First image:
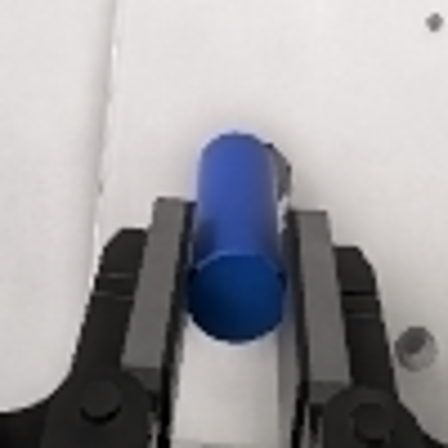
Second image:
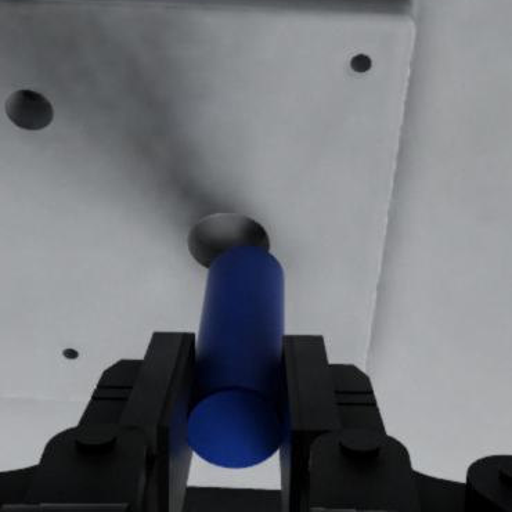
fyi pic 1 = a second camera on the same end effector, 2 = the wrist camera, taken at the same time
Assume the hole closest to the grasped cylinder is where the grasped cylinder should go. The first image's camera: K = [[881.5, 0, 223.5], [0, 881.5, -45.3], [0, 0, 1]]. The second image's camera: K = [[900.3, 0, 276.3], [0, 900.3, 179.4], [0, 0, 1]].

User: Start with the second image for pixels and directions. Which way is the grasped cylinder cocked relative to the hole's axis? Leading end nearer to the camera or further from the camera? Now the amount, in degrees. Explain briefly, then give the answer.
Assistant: Leading end at (245, 278)
30 mm back along its center line: (239, 361)
If it were straight, that would be at (237, 395)
The difference has a component of 29.3 px nearer to the camera
At about 3.58 px/mm, that's 29.3 / 3.58 = 8.2 mm
Its back end leans asin(8.2 / 30) = 16° that way, so its leading end points further from the camera
Answer: further, 16 degrees
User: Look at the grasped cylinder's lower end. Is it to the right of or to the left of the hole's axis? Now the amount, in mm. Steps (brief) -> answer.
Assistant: Leading end at (245, 278), hole at (228, 244)
Gap along the axis ≈ 6.4 mm
Pushed straight in, it lands at (247, 257)
Its miss has a component of 20.1 px to the right
Scale that way ≈ 4.71 px/mm
Offset = 20.1 / 4.71 = 4.3 mm
Answer: right, 4.3 mm
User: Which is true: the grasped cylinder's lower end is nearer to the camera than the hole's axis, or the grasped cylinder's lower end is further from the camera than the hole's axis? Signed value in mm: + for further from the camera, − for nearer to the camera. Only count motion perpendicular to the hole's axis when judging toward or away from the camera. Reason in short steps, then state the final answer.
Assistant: Leading end at (245, 278), hole at (228, 244)
Gap along the axis ≈ 6.4 mm
Pushed straight in, it lands at (247, 257)
Its miss has a component of 11.3 px further from the camera
Scale that way ≈ 3.44 px/mm
Offset = 11.3 / 3.44 = 3.3 mm
Answer: 3.3
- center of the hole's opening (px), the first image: (252, 181)
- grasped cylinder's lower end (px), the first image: (236, 167)
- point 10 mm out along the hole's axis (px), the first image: (255, 189)
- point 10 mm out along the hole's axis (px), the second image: (225, 278)
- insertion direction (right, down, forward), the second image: [0.02, -0.62, 0.78]
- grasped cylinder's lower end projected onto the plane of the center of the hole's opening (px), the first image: (235, 163)
